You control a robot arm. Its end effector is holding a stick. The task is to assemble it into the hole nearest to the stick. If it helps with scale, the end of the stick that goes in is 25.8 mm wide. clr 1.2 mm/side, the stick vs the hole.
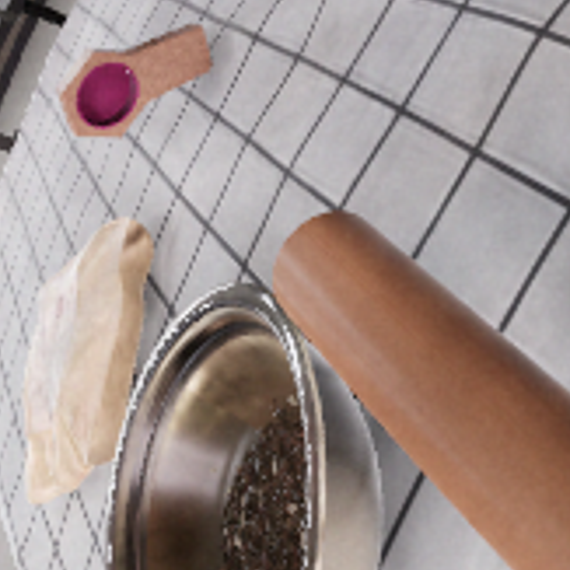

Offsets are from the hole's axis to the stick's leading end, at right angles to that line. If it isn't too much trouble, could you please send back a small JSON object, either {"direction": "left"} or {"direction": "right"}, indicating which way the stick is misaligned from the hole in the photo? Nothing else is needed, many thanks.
{"direction": "left"}
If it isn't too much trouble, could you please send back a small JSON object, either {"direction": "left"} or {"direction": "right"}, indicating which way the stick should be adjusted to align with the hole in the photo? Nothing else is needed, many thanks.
{"direction": "right"}
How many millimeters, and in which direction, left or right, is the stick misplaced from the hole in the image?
4 mm, left
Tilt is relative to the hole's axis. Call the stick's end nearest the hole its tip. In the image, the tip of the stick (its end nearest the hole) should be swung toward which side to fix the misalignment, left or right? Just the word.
left
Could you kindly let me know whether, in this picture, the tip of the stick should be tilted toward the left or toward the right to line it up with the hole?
The tip should be tilted toward the left.
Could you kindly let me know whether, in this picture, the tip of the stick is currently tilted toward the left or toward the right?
The tip is tilted toward the right.
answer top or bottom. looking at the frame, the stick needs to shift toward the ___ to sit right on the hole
bottom
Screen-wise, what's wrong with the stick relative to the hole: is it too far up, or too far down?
It's too far up on the screen.
